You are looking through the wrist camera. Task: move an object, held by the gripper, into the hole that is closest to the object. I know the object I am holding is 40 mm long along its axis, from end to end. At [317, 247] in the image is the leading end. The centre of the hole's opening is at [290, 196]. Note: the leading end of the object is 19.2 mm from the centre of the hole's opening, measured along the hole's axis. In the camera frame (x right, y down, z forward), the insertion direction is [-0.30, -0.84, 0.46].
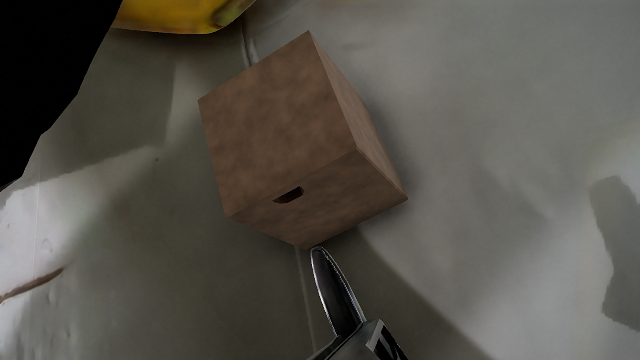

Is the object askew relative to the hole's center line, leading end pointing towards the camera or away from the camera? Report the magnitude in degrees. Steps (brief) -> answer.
If it were straight, the object would be seen about 70° from end-on
It's seen about 77° from end-on
Its back end leans 77 - 70 = 7° away from the camera, so its leading end points towards the camera
Final answer: 7° towards
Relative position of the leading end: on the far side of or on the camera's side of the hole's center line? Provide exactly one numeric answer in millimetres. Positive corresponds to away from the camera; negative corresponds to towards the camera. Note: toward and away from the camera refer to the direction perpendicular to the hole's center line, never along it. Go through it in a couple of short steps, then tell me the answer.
Leading end at [317, 247], hole at [290, 196]
Gap along the axis ≈ 19.2 mm
Pushed straight in, it lands at [294, 178]
Its miss has a component of 15.8 px towards the camera
Scale that way ≈ 1.8 px/mm
Offset = 15.8 / 1.8 = 8.8 mm
Final answer: -8.8
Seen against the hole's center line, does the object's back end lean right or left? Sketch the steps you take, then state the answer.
Leading end at [317, 247]
10 mm back along its center line: [335, 288]
If it were straight, that would be at [331, 288]
The difference has a component of 4.0 px right
At about 4.51 px/mm, that's 4.0 / 4.51 = 0.9 mm
Its back end leans asin(0.9 / 10) = 5° that way, so its leading end points left
Final answer: Right
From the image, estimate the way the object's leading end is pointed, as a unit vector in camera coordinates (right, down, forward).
[-0.39, -0.85, 0.34]
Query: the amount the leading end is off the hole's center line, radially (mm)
9.2
